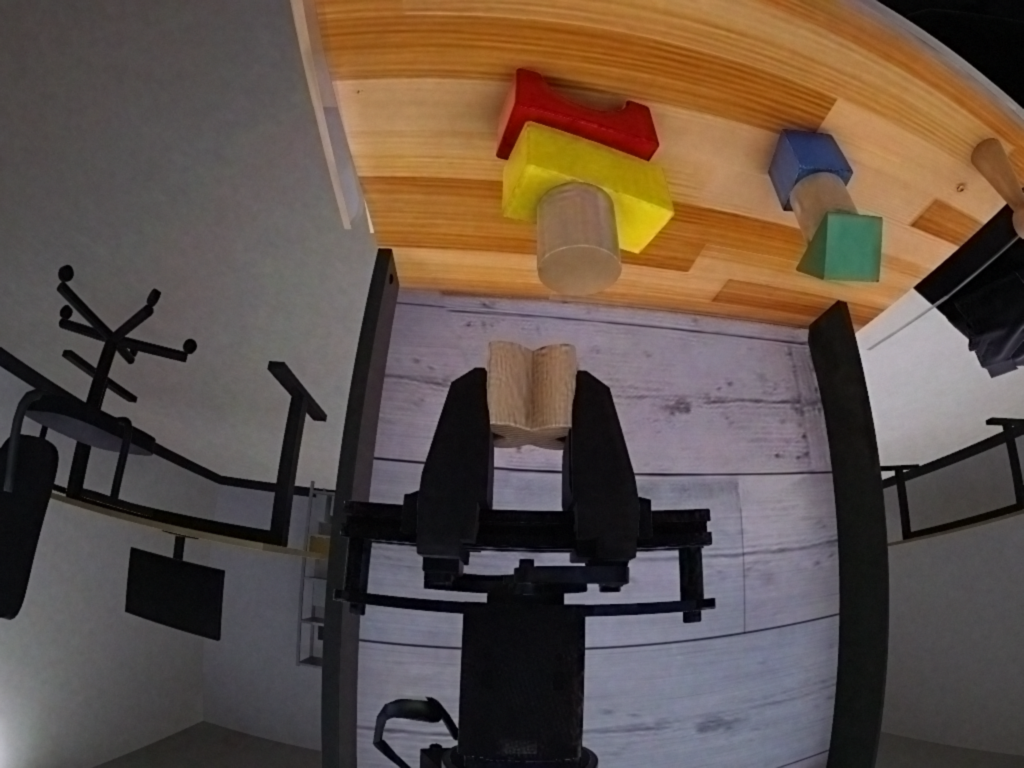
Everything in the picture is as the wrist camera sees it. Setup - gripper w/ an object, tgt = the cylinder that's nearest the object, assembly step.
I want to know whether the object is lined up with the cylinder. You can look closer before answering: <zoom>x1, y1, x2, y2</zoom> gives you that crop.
<zoom>410, 230, 680, 500</zoom>
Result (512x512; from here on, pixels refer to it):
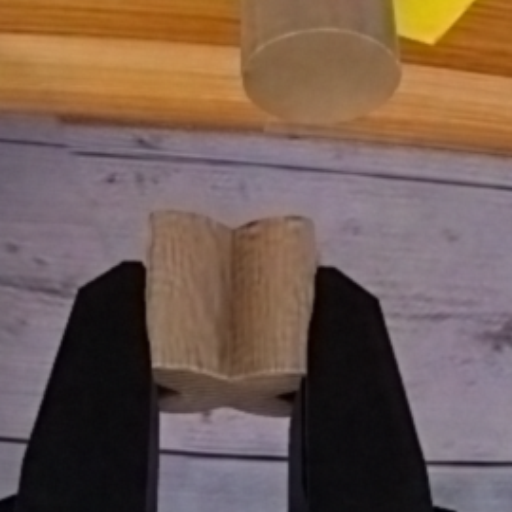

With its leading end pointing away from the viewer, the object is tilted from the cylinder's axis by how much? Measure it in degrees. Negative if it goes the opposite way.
0

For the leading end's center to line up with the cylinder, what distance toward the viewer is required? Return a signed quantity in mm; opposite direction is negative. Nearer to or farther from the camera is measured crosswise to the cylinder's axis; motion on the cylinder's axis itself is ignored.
+1.5

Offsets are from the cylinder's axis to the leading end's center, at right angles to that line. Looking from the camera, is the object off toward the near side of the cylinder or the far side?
Far side

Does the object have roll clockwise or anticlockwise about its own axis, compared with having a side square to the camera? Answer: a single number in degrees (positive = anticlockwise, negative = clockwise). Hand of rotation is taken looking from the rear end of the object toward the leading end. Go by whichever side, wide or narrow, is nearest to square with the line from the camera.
-1
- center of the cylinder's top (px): [321, 81]
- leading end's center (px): [230, 248]
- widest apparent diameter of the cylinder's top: 162 px
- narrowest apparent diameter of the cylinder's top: 95 px
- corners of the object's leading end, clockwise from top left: [147, 208], [316, 213], [300, 281], [156, 277]
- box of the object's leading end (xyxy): [147, 208, 316, 281]
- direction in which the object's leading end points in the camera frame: [0.04, -0.92, 0.38]
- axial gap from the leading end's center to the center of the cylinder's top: 32.0 mm
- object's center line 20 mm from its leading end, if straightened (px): [228, 365]
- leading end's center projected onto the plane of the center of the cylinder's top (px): [232, 87]
